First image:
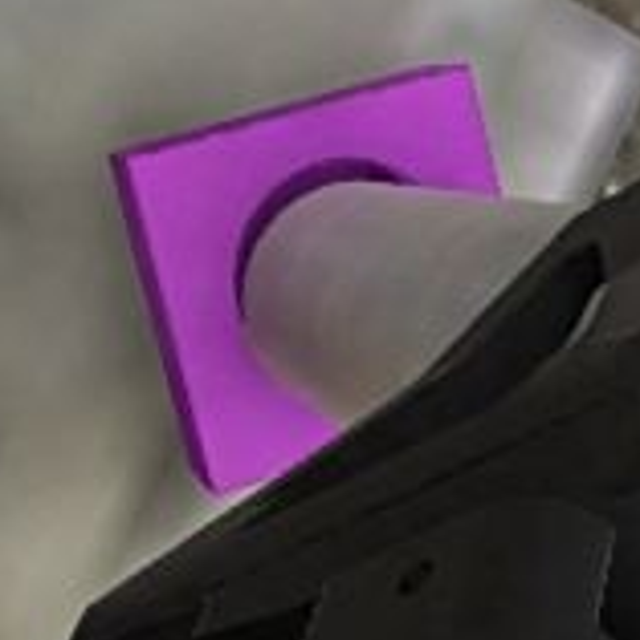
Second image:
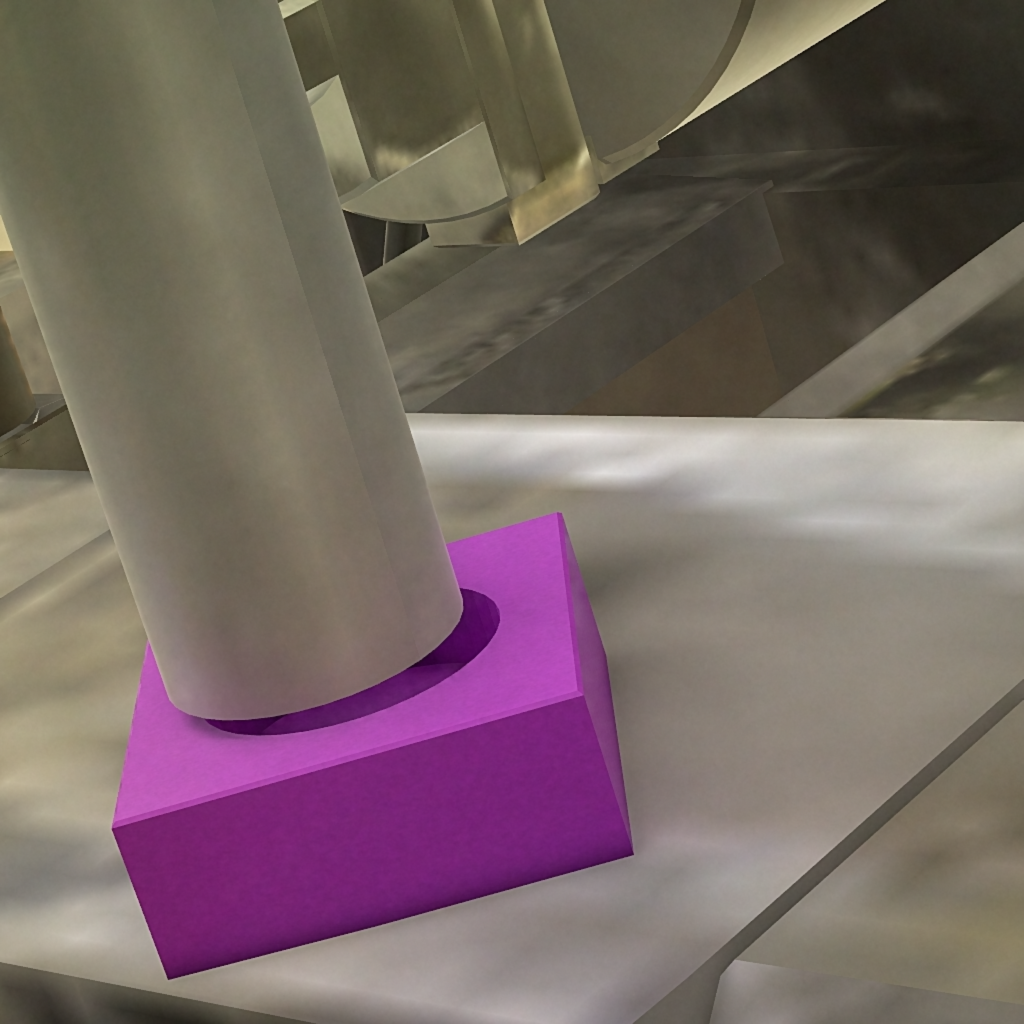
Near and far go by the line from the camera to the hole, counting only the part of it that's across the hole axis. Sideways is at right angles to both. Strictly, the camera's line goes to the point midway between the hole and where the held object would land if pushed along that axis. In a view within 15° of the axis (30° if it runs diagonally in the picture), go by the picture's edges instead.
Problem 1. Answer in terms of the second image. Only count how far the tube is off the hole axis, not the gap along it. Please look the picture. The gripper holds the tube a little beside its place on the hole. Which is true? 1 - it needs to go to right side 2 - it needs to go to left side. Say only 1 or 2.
1

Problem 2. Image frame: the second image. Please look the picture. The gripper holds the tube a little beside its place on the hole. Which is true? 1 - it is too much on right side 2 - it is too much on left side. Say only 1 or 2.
2

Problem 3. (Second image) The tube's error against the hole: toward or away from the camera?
Away
